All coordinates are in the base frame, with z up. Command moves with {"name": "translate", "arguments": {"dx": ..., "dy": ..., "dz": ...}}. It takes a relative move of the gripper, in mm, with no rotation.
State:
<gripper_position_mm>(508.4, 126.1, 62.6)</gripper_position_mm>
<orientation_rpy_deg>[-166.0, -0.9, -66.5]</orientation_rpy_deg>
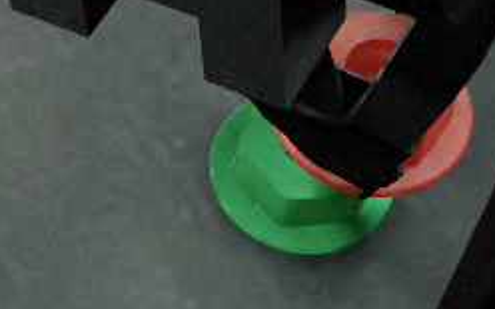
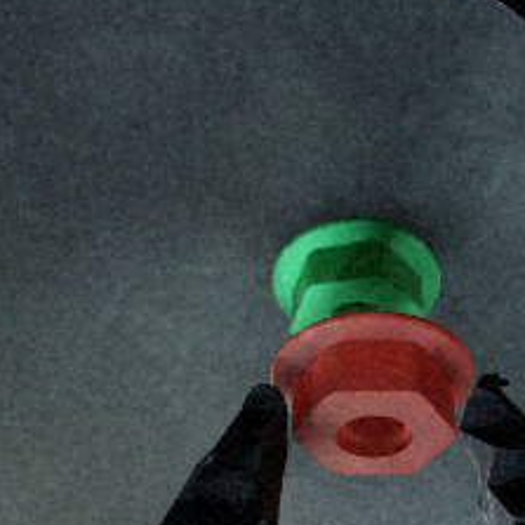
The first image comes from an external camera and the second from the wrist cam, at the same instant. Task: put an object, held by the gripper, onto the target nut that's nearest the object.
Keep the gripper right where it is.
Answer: {"name": "translate", "arguments": {"dx": 0.0, "dy": 0.0, "dz": 0.0}}

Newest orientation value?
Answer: [-166.0, -0.9, -66.5]

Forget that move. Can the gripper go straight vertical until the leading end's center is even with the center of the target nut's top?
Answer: {"name": "translate", "arguments": {"dx": 0.0, "dy": 0.0, "dz": -20.0}}
